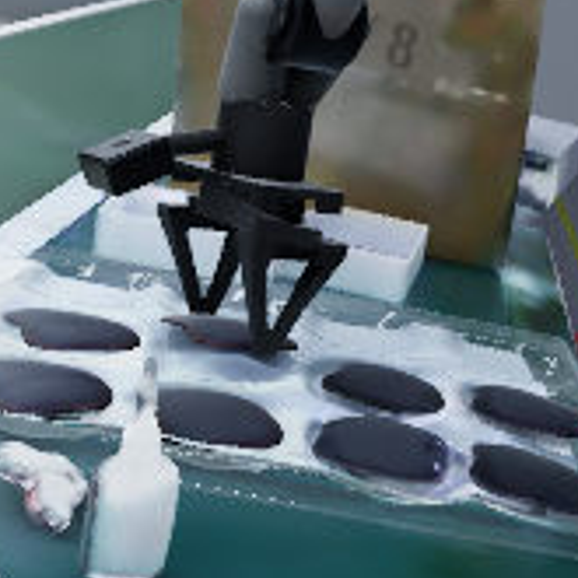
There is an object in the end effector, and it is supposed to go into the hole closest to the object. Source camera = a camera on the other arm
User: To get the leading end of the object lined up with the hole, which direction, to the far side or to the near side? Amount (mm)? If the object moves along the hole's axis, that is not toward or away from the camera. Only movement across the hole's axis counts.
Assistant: Hard to tell from this view: somewhere between 28 mm to the near side and 2 mm to the near side. I'd look again from closer, or from another side.

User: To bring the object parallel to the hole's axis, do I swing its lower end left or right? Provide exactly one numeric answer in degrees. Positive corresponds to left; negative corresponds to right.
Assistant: 0

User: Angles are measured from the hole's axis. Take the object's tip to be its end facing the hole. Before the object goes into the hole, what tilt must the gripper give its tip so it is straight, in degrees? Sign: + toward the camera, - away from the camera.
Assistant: -8°
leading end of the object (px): (228, 335)
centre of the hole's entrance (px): (225, 353)
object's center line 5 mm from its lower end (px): (230, 327)
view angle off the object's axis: 79°
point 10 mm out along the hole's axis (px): (227, 338)
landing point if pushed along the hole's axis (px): (226, 346)
